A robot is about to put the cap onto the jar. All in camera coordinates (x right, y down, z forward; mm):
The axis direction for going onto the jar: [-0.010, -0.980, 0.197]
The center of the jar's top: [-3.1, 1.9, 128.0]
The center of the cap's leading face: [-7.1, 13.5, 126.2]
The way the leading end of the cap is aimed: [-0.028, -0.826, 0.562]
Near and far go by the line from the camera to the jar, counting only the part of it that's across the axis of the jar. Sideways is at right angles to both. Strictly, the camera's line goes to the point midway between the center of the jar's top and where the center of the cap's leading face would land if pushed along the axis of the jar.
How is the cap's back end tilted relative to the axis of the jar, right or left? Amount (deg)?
0 degrees

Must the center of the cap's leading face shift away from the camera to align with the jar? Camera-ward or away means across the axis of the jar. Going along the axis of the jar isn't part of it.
No

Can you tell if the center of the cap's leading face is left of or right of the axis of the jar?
Left

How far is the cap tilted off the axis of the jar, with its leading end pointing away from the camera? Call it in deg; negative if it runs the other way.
23
